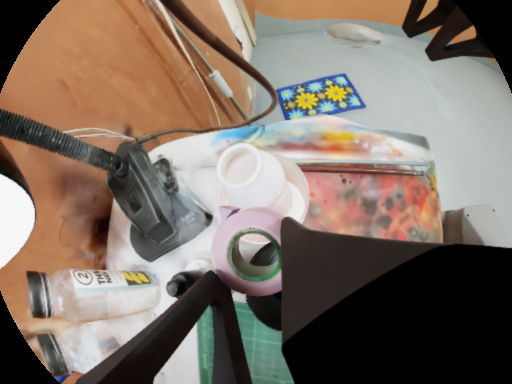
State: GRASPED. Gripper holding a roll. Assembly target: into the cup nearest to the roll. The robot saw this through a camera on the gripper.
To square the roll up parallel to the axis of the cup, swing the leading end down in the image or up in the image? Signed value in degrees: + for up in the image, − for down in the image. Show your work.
Leading end at (260, 246)
10 mm back along its center line: (256, 251)
If it were straight, that would be at (254, 246)
The difference has a component of 5.0 px down in the image
At about 2.04 px/mm, that's 5.0 / 2.04 = 2.5 mm
Its rear end leans asin(2.5 / 10) = 14° that way, so its leading end points up in the image
Final answer: -14

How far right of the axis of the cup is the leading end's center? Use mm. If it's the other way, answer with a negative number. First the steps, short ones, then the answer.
Leading end at (260, 246), cup at (294, 287)
Gap along the axis ≈ 17.8 mm
Pushed straight in, it lands at (267, 246)
Its miss has a component of 26.3 px left
Scale that way ≈ 1.61 px/mm
Offset = 26.3 / 1.61 = 16.3 mm
Final answer: -16.3

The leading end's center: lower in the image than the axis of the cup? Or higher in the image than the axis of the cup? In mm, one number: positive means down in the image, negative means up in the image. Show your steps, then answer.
Leading end at (260, 246), cup at (294, 287)
Gap along the axis ≈ 17.8 mm
Pushed straight in, it lands at (267, 246)
Its miss has a component of 41.7 px up in the image
Scale that way ≈ 1.59 px/mm
Offset = 41.7 / 1.59 = 26.2 mm
Final answer: -26.2

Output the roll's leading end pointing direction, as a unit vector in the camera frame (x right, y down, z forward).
[0.22, 0.03, 0.98]

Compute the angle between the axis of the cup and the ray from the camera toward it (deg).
14
